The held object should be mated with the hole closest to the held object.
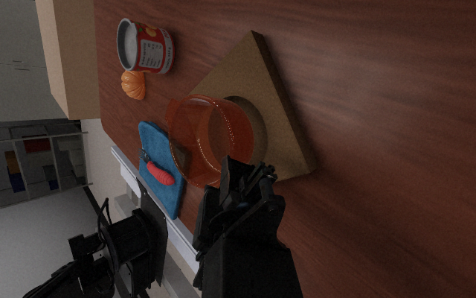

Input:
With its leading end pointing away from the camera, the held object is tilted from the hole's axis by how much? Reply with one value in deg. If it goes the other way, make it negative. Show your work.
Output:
Leading end at [223, 138]
30 mm back along its center line: [202, 141]
If it were straight, that would be at [200, 143]
The difference has a component of 1.5 px nearer to the camera
At about 0.64 px/mm, that's 1.5 / 0.64 = 2.3 mm
Its rear end leans asin(2.3 / 30) = 4° that way, so its leading end points further from the camera
Final answer: 4

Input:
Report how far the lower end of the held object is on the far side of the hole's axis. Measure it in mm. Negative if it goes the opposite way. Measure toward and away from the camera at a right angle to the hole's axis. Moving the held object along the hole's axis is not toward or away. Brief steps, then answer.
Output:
Leading end at [223, 138], hole at [233, 136]
Gap along the axis ≈ 11.5 mm
Pushed straight in, it lands at [230, 137]
Its miss has a component of 3.4 px further from the camera
Scale that way ≈ 0.65 px/mm
Offset = 3.4 / 0.65 = 5.2 mm
Final answer: 5.2

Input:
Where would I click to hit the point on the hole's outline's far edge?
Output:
[209, 142]

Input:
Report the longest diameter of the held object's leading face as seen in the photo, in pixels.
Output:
76 px

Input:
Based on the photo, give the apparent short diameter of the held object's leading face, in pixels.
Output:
56 px

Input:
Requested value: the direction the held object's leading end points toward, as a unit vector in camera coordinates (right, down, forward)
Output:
[0.60, -0.14, 0.78]
